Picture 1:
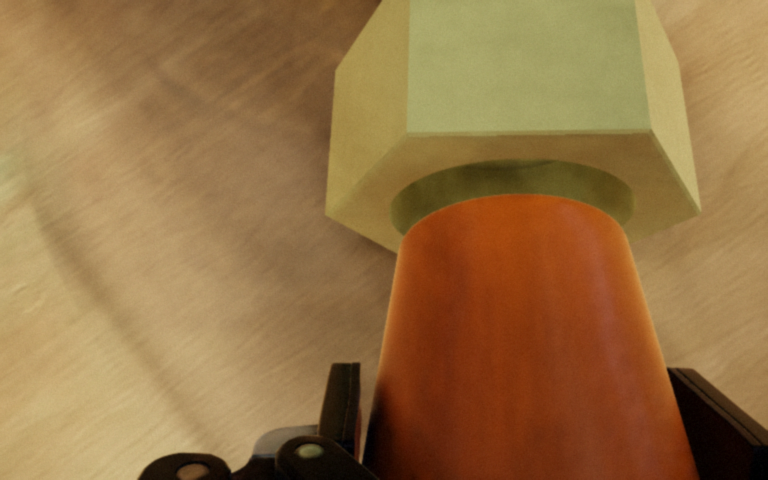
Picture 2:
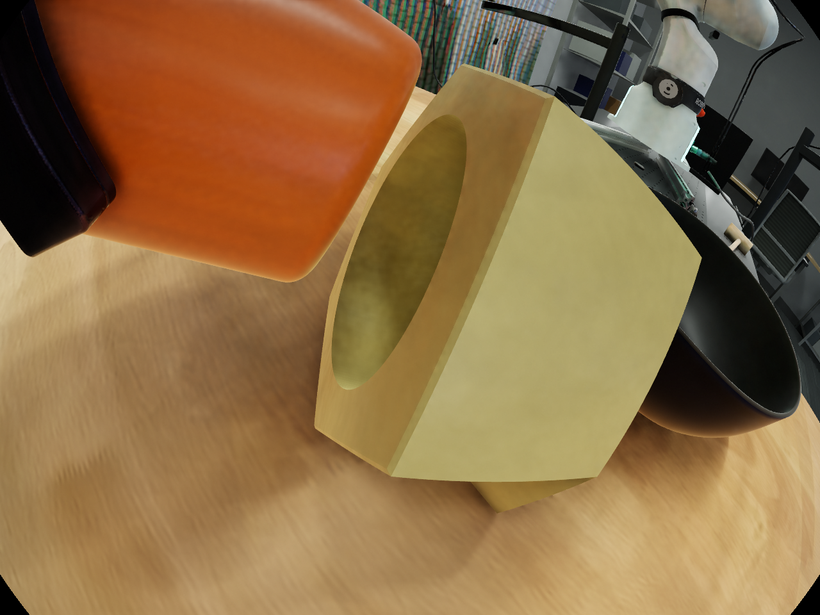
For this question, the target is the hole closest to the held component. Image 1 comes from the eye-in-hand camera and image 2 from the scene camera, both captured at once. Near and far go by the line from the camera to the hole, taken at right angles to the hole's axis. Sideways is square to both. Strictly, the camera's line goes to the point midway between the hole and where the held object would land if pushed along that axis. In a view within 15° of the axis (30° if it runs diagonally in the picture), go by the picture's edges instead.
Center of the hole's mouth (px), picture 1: (508, 216)
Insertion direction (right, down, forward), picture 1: [0.03, -0.93, 0.36]
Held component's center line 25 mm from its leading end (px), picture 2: (249, 116)
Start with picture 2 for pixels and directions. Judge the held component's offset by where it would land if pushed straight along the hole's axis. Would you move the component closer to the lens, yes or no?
No
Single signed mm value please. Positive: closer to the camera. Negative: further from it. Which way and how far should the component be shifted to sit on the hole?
-5
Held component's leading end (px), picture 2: (355, 163)
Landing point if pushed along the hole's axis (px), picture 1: (507, 192)
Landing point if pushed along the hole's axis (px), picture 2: (412, 188)
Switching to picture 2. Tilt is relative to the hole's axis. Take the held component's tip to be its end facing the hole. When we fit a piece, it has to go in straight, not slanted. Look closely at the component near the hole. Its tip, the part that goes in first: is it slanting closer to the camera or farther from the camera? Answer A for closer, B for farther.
B
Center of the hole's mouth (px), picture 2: (381, 245)
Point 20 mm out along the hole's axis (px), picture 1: (510, 282)
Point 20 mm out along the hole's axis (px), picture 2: (302, 215)
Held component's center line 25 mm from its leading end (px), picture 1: (514, 334)
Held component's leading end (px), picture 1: (509, 240)
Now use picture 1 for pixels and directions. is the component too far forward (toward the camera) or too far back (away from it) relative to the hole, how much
too far forward, 16 mm
